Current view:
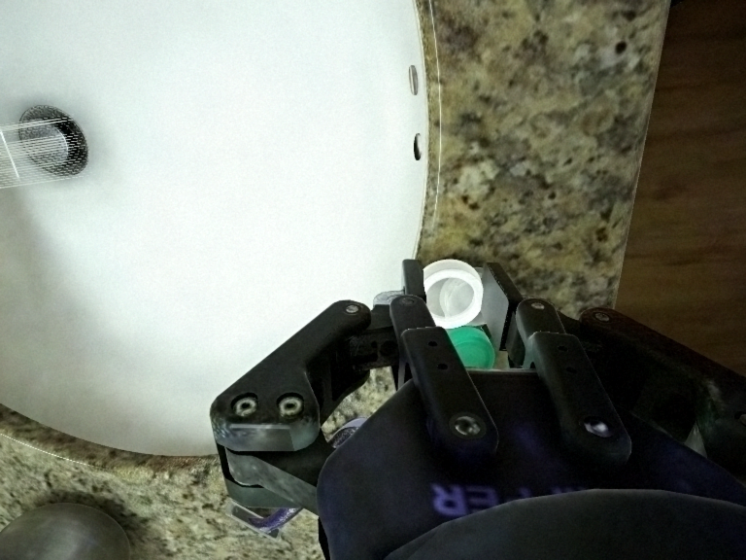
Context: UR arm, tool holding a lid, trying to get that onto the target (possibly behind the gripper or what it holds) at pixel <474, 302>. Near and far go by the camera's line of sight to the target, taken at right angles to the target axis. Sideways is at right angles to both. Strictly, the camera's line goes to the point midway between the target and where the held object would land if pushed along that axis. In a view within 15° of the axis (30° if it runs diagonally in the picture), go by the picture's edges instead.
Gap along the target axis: 7 mm
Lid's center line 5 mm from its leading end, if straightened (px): (448, 296)
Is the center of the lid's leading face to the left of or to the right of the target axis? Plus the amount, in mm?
Left, 10 mm
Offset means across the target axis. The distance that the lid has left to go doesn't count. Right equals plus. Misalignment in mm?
-10 mm
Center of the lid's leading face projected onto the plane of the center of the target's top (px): (444, 284)
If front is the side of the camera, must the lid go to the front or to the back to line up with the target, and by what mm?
To the back, 15 mm.
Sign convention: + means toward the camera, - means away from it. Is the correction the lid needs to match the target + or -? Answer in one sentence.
The correction is -.
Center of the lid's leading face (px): (446, 291)
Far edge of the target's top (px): (482, 324)
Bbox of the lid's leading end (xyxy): [412, 259, 481, 320]
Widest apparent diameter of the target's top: 57 px
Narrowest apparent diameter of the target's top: 48 px
